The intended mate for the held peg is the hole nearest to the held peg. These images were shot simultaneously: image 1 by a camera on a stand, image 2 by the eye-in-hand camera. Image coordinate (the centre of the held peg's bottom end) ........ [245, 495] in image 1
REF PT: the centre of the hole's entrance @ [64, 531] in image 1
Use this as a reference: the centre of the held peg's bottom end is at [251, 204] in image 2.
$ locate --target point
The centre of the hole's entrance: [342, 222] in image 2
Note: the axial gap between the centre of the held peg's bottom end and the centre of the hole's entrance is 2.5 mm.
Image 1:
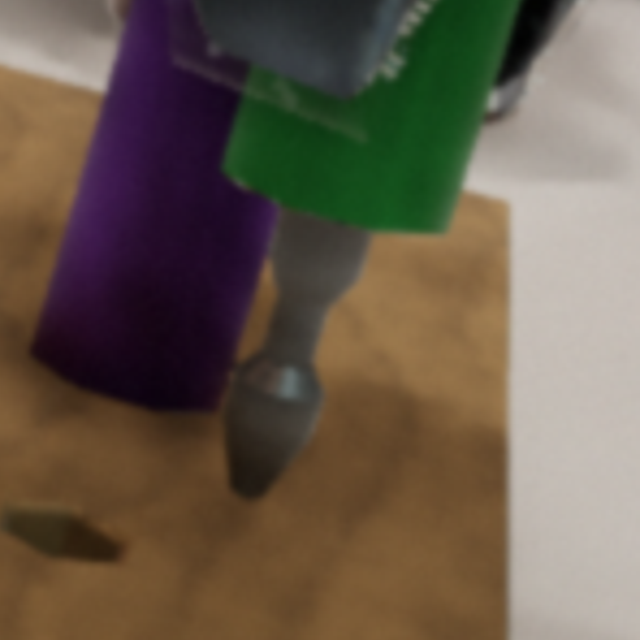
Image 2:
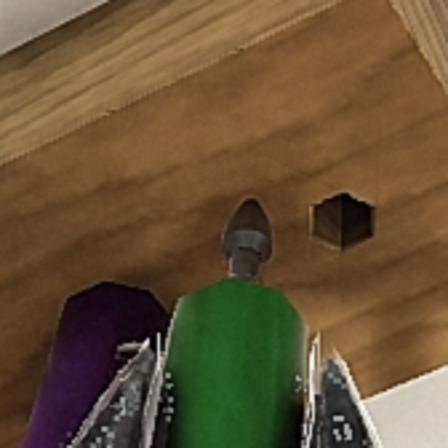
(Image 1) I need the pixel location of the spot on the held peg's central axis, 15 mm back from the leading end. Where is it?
[328, 215]

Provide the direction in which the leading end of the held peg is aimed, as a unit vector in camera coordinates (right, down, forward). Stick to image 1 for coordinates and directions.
[-0.21, 0.93, 0.30]

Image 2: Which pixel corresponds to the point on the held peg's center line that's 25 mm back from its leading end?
[227, 415]

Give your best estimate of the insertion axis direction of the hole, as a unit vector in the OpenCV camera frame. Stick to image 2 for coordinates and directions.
[-0.02, -0.45, 0.89]

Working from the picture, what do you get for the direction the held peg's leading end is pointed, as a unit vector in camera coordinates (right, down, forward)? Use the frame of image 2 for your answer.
[-0.01, -0.45, 0.89]

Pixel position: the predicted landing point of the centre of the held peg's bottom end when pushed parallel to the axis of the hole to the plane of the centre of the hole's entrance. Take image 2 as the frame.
[253, 187]

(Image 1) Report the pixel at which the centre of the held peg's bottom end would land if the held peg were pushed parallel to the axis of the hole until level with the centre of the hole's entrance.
[231, 541]

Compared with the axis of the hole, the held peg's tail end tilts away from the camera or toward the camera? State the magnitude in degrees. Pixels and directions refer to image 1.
Away, 1 deg

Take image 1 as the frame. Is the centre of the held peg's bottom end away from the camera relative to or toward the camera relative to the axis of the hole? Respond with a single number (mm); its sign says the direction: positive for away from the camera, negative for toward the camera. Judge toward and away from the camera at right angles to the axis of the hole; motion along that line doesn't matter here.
5
